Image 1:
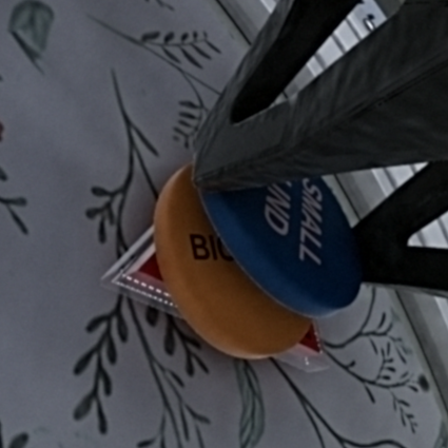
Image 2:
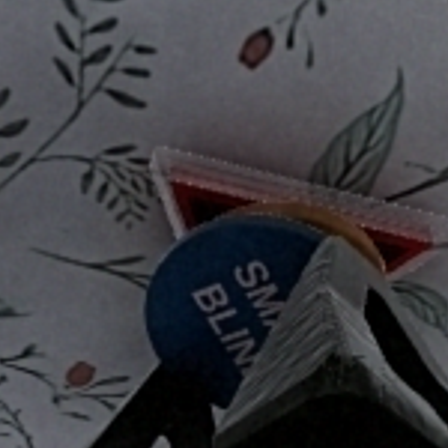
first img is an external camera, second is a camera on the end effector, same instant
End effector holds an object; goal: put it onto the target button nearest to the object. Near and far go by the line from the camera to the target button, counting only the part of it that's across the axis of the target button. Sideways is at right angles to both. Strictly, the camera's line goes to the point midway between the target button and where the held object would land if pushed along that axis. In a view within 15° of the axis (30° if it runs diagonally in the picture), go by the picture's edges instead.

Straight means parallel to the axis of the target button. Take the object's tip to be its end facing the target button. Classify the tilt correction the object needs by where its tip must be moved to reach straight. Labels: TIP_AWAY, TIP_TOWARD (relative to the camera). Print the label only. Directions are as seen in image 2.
TIP_TOWARD
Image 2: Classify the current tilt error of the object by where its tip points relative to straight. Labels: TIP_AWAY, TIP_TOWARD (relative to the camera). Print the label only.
TIP_AWAY
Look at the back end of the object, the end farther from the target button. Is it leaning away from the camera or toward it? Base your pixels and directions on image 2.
Toward it
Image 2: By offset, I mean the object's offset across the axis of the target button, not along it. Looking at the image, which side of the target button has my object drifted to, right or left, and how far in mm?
Left, 3.7 mm
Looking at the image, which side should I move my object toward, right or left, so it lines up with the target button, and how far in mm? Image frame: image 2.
Right, 3.7 mm
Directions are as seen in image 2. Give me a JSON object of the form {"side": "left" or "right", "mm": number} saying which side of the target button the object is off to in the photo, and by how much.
{"side": "left", "mm": 3.7}
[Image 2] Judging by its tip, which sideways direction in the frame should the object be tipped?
Left
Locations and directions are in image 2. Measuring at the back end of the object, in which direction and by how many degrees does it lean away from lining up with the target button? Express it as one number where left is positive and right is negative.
+8.3°
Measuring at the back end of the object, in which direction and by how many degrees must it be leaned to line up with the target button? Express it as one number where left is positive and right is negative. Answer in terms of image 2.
-8.3°
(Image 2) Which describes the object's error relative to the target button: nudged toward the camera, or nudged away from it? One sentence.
It's nudged toward the camera.
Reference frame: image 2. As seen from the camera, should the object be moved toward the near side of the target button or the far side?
far
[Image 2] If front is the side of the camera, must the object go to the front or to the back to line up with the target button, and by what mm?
To the back, 4.0 mm.
